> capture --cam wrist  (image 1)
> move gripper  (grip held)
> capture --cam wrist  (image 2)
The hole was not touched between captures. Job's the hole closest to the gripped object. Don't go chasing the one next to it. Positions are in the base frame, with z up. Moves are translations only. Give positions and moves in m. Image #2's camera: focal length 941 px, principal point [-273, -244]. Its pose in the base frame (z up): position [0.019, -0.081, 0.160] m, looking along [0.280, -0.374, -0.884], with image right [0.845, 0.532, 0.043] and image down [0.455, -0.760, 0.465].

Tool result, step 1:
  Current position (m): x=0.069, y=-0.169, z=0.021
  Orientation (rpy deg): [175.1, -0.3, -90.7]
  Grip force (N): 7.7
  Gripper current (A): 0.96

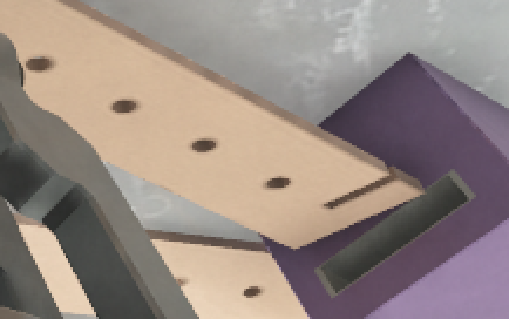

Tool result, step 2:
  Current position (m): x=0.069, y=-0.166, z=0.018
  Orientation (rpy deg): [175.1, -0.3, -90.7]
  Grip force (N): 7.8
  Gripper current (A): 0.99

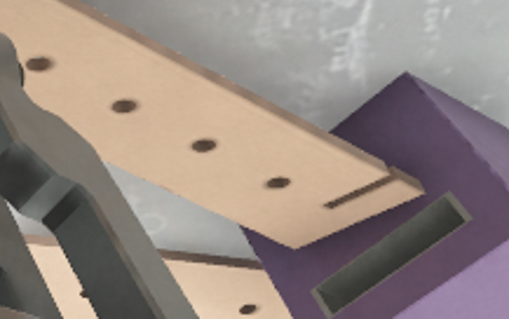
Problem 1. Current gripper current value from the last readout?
0.99 A

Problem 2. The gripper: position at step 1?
x=0.069, y=-0.169, z=0.021

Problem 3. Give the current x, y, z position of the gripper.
x=0.069, y=-0.166, z=0.018

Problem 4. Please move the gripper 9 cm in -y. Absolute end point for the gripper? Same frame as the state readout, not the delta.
x=0.069, y=-0.256, z=0.018
